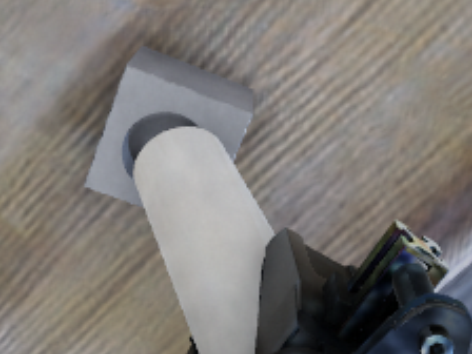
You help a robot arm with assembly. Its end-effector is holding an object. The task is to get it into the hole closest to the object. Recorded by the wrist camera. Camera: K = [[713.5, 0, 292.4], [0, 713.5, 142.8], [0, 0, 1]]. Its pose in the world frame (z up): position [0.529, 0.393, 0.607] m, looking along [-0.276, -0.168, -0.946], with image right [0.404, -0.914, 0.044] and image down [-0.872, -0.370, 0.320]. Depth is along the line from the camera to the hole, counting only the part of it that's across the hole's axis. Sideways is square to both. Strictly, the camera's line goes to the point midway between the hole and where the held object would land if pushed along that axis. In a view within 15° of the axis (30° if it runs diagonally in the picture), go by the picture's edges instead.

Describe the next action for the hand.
Tilt the object's back end 23.4° to the left and 6.7° toward the viewer, pivoting on its leading end. Shift the object 6 mm to the left and 6 mm away from the viewer. Then guide it straight in.
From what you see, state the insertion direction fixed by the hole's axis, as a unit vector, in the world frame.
[0.00, 0.00, -1.00]
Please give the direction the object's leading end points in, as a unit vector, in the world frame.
[0.08, 0.40, -0.91]
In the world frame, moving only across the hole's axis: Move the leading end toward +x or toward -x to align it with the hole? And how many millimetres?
6 mm -x
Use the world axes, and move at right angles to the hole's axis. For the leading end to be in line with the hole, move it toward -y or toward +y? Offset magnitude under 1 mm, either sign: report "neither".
+y
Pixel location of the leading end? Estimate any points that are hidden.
[180, 167]
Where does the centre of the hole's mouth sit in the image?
[166, 154]
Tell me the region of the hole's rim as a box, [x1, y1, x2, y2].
[121, 112, 210, 195]
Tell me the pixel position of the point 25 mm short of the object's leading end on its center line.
[202, 213]
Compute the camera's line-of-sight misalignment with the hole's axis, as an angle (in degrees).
20.9
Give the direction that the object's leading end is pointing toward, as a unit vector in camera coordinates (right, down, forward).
[-0.38, -0.51, 0.77]
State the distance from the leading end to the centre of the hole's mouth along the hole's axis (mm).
23
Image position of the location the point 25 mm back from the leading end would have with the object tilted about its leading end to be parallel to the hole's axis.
[171, 198]
